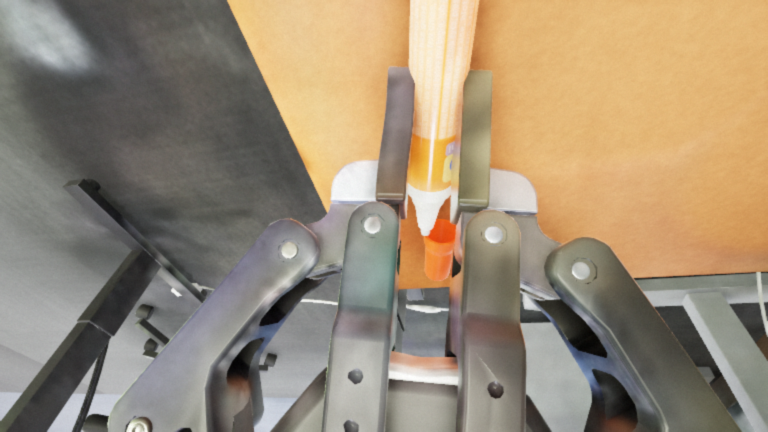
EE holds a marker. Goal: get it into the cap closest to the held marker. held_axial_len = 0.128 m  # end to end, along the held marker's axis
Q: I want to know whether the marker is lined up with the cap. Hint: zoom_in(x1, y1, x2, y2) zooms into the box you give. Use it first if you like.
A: zoom_in(380, 170, 490, 280)
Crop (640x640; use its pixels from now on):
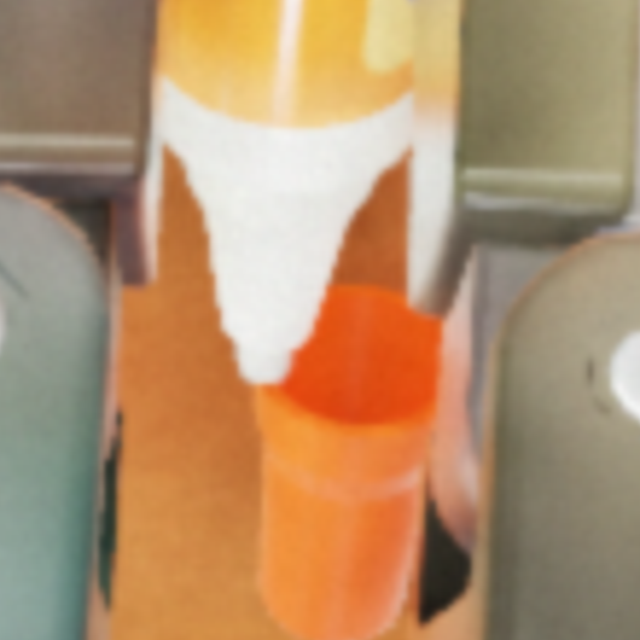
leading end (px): [263, 371]
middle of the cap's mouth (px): [357, 357]
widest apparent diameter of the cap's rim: 182 px
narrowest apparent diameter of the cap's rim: 130 px
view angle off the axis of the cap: 43.3 deg
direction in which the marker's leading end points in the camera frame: [0.03, 0.70, 0.71]
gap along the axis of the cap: 4.1 mm
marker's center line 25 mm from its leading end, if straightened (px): [281, 87]
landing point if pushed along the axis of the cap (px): [260, 411]

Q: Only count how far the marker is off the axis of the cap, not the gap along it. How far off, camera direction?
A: 6.0 mm too close to the camera.

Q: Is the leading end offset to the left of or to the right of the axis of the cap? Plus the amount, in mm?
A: left, 6.4 mm

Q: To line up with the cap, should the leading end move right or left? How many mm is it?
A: right, 6.4 mm
